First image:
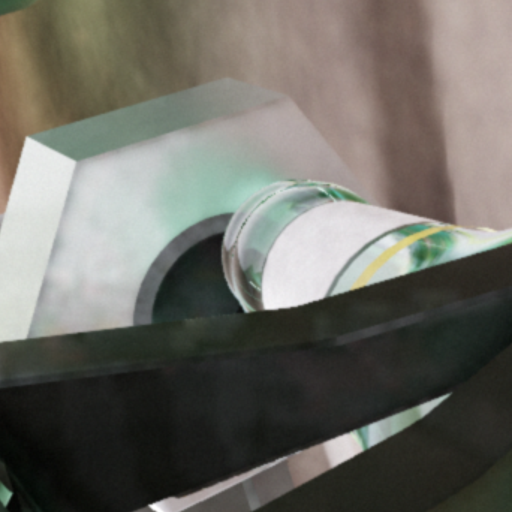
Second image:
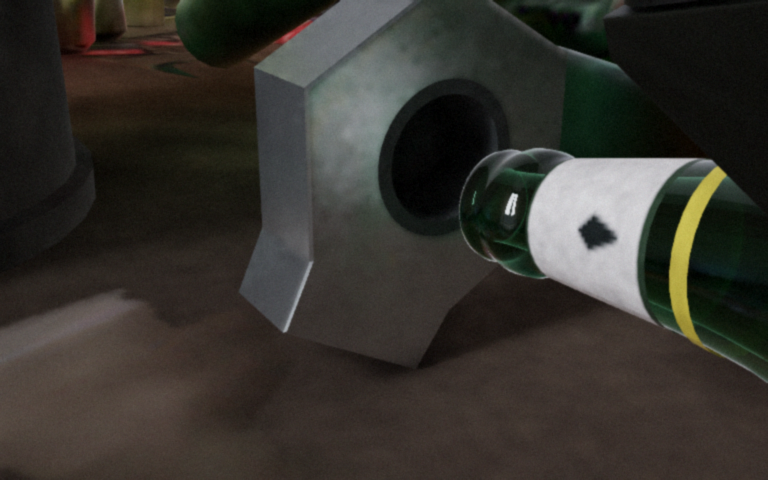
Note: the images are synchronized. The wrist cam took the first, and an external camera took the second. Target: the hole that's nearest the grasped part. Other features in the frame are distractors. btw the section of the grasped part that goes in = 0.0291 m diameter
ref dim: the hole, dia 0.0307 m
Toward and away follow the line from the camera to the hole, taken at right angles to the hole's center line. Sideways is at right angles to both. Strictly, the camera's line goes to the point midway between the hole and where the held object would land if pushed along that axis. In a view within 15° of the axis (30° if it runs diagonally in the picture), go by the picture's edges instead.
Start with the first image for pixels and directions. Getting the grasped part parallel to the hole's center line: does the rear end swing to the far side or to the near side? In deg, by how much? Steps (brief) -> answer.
Leading end at [286, 246]
20 mm back along its center line: [328, 273]
If it were straight, that would be at [344, 274]
The difference has a component of 13.5 px to the near side
At about 4.65 px/mm, that's 13.5 / 4.65 = 2.9 mm
Its rear end leans asin(2.9 / 20) = 8° that way, so its leading end points to the far side
So: Far side, 8°
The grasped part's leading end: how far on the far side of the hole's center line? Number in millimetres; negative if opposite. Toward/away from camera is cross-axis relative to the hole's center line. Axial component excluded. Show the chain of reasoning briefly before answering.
The first image: leading end at [286, 246], hole at [227, 309]
The second image: leading end at [497, 204], hole at [446, 159]
Let g be the gap along the axis, d the offset away from the first image's camera, and s the offset downward in the first image
s ≈ -15.5 mm
In the first image it looks 2.9 mm out along the axis: 0.54 g + 0.84 d + 0.05 s = 2.9
In the second image it looks 15.4 mm out along the axis: 0.64 g - 0.24 d - 0.73 s = 15.4
Solving: g = 6.5 mm, d = 0.2 mm
So: +0.2
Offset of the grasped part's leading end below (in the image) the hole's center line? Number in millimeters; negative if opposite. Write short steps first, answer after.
Leading end at [286, 246], hole at [227, 309]
Gap along the axis ≈ 6.5 mm
Pushed straight in, it lands at [269, 238]
Its miss has a component of 82.5 px toward the top of the picture
Scale that way ≈ 5.31 px/mm
Offset = 82.5 / 5.31 = 15.5 mm
So: -15.5
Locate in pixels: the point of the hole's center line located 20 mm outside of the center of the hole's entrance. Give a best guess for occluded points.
[280, 341]
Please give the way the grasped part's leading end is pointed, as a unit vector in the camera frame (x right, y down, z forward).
[-0.48, -0.20, 0.85]
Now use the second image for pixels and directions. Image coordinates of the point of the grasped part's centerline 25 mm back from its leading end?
[576, 221]
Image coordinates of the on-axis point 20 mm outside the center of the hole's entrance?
[501, 182]
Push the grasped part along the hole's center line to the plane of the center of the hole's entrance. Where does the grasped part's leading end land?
[480, 196]
